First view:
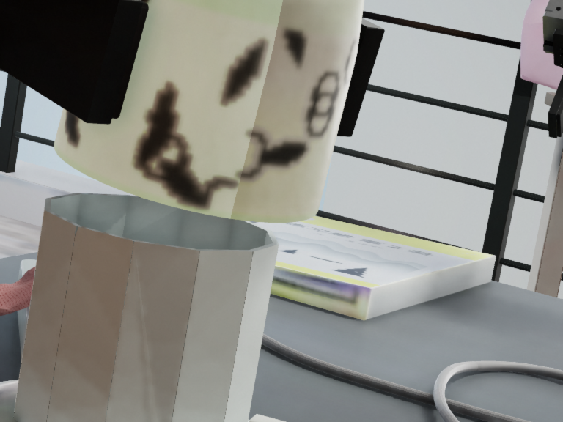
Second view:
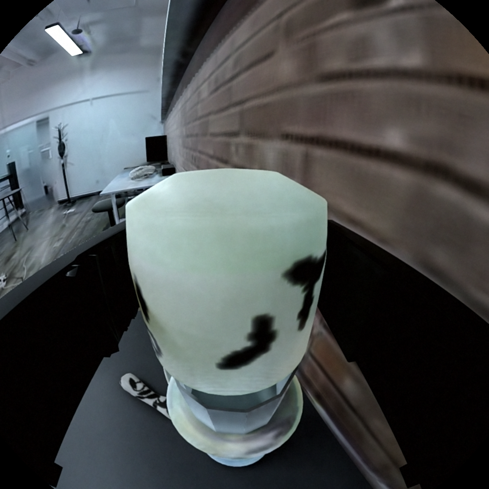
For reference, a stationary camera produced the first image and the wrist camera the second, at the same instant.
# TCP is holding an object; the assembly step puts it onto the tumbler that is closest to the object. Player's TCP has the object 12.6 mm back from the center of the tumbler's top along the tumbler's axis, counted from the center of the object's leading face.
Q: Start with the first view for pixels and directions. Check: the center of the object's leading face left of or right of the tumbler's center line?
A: Right
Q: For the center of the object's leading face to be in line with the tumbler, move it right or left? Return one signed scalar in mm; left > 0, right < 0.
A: +4.4
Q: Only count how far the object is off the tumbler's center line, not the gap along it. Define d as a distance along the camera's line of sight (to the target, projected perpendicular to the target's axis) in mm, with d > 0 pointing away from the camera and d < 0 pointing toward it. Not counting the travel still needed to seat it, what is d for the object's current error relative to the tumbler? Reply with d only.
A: -3.0
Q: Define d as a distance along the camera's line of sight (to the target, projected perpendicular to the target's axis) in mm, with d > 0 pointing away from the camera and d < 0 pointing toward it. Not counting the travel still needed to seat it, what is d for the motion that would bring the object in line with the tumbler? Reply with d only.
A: 3.0
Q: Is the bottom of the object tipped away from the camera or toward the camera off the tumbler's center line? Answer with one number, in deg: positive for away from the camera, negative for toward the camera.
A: +4
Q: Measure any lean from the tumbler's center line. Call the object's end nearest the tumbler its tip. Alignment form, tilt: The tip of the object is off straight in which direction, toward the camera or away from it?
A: The tip is off straight by 4° away from the camera.
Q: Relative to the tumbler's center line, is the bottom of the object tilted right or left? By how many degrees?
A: 5° left
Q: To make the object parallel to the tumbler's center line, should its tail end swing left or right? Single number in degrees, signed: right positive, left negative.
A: -5
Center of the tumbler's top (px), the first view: [161, 221]
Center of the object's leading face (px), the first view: [187, 175]
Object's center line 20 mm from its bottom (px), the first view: [207, 96]
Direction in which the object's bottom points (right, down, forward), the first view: [-0.25, 0.94, 0.24]
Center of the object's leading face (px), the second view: [229, 326]
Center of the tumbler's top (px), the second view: [233, 352]
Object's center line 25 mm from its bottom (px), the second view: [228, 276]
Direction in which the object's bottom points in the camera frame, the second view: [-0.01, 0.92, 0.39]
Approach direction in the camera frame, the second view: [-0.03, 0.87, 0.49]
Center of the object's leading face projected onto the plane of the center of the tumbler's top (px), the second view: [230, 342]
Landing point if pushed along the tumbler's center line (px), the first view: [178, 226]
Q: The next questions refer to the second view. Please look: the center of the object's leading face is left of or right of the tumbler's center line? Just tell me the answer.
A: Left
